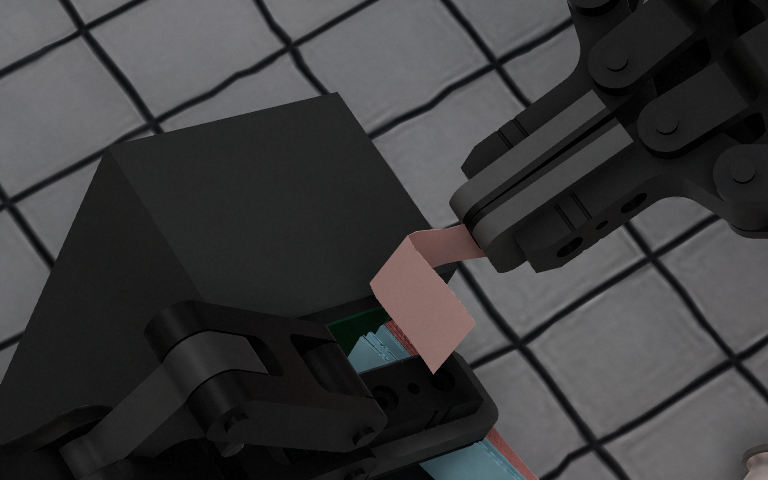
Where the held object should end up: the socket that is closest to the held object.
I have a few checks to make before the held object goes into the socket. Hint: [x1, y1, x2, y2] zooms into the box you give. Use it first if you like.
[270, 160, 590, 480]
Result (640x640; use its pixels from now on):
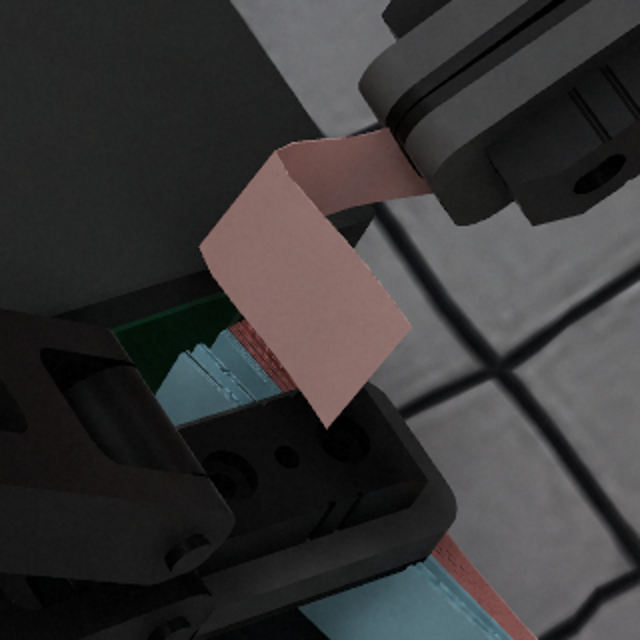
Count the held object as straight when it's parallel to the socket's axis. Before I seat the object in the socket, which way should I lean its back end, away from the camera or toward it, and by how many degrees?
Toward the camera, by 7 degrees.
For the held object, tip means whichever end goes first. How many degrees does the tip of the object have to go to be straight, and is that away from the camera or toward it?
7°, away from the camera
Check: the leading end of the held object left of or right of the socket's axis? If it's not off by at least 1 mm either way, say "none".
Right
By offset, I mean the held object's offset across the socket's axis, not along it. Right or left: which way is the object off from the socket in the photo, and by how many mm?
Right, 5.8 mm
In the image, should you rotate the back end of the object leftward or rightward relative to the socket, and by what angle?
Leftward, 9°
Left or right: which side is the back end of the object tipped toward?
Right
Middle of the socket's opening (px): (141, 373)
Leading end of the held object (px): (199, 369)
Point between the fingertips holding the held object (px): (316, 535)
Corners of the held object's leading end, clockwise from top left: (182, 349), (272, 297), (215, 387), (127, 440)
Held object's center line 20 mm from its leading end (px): (315, 495)
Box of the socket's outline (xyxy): [30, 287, 252, 458]
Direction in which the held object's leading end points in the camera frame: [-0.66, -0.70, 0.27]
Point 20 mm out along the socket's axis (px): (232, 512)
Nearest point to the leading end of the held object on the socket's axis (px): (154, 394)
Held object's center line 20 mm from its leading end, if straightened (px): (291, 507)
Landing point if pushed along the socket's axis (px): (185, 348)
